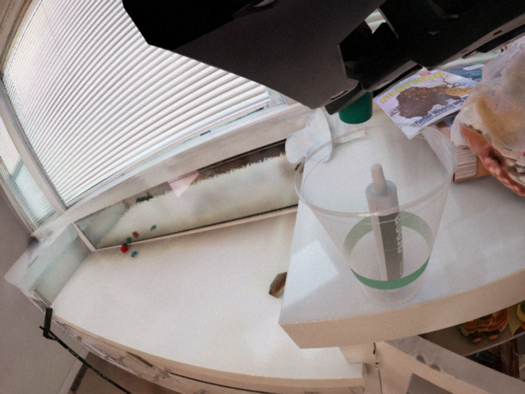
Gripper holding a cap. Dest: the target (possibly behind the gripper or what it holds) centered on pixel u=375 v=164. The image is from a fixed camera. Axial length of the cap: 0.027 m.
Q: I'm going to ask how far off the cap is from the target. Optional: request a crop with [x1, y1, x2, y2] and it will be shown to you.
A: [290, 70, 390, 170]
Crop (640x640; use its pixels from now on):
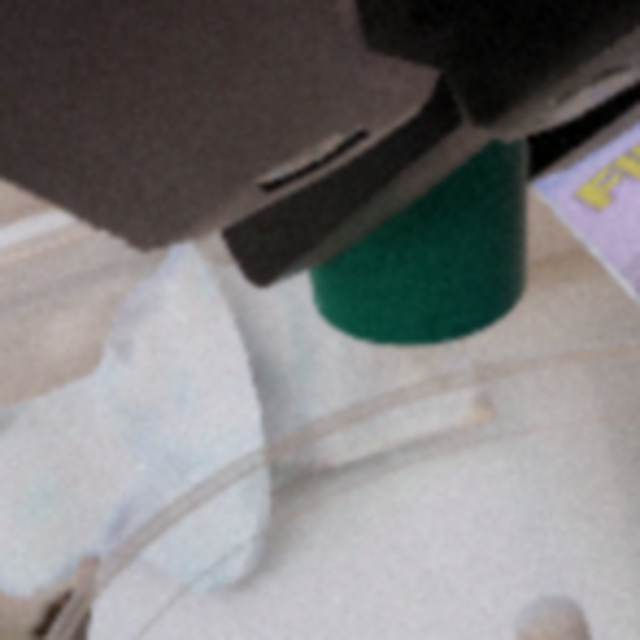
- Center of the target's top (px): (544, 601)
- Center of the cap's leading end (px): (422, 288)
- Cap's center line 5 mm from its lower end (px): (416, 230)
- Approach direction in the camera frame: [0.41, 0.78, 0.46]
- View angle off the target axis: 60 degrees

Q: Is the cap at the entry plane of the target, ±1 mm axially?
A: No
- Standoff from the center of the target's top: 26.4 mm
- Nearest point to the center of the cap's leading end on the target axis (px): (466, 296)
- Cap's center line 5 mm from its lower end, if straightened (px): (403, 228)
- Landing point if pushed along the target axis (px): (502, 583)

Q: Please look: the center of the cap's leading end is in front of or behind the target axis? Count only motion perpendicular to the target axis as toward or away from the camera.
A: Behind

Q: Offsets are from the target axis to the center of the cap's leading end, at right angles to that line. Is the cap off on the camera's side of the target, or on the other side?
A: the other side

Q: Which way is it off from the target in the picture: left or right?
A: Left

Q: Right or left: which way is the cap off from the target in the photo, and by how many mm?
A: Left, 3.1 mm

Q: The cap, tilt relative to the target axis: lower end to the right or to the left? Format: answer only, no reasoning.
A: Left

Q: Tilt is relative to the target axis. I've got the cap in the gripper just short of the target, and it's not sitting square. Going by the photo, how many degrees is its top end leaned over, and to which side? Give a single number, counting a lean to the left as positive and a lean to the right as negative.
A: -11°

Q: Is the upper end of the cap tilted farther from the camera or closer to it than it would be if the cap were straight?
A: closer

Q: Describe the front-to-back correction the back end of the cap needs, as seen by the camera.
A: Leaning away from the camera
